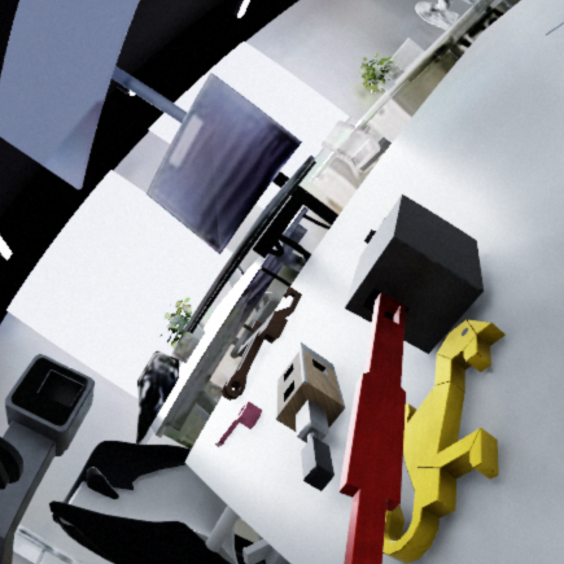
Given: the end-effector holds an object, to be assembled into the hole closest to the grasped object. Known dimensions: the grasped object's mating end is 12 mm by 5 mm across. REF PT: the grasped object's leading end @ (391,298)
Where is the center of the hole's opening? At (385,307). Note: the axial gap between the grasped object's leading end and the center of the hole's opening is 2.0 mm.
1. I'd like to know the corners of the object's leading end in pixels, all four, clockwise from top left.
(382,290), (403,301), (399,306), (378,296)
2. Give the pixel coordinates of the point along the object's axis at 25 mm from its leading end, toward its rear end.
(387,332)
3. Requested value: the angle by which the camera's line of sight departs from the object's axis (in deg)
30°
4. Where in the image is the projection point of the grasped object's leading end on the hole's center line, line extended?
(385,309)
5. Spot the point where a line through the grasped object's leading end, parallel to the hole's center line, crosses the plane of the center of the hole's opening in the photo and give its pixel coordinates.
(391,296)
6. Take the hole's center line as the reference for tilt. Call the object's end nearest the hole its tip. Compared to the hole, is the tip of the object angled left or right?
Left.
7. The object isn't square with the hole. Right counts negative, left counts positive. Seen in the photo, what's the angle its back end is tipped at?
-2°
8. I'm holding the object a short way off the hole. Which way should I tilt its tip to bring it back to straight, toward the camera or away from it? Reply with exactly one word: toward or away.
toward
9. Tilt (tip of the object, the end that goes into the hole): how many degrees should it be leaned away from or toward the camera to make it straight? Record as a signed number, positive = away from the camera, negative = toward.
-2°
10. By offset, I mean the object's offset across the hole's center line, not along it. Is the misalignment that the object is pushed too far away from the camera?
No
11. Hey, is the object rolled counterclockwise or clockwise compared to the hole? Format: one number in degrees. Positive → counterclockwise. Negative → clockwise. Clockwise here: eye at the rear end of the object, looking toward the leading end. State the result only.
+3
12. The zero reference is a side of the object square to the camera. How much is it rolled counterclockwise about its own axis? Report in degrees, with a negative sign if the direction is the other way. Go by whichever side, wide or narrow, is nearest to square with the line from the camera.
-23
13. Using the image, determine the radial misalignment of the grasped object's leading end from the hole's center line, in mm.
6 mm
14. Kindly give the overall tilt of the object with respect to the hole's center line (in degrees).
2°
